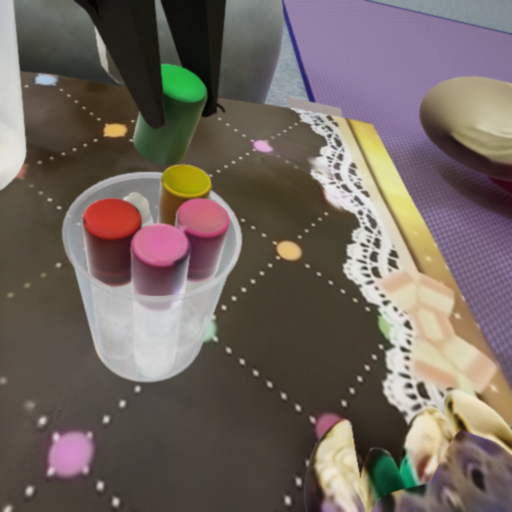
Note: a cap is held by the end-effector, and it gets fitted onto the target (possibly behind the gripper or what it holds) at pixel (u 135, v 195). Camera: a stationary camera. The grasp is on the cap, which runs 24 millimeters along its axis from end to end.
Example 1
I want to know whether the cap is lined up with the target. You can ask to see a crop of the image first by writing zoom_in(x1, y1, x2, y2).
zoom_in(60, 110, 270, 320)
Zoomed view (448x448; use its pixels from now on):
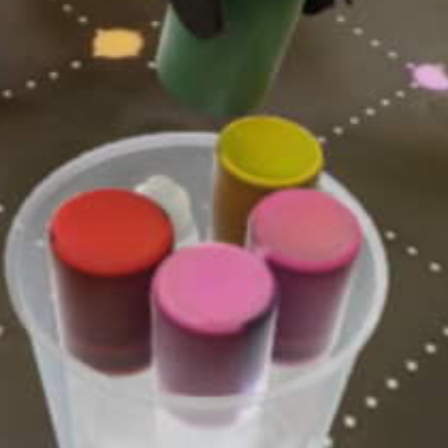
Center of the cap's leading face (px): (213, 75)
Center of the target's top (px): (160, 182)
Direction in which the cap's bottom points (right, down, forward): [-0.40, 0.51, 0.76]

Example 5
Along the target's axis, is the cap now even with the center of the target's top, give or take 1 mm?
No
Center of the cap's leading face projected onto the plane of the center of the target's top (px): (208, 162)

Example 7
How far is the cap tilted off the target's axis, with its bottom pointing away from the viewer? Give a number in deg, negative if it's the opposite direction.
8

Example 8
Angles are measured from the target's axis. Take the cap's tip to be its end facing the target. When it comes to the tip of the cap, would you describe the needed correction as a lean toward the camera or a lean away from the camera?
Toward

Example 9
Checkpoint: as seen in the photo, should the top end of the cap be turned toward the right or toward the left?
left

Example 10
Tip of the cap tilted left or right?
Left

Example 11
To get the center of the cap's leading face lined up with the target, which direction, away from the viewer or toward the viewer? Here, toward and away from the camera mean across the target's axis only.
Toward

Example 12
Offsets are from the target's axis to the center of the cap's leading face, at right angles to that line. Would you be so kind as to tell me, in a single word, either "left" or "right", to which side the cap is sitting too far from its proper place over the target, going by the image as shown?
right

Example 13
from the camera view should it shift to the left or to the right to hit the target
to the left
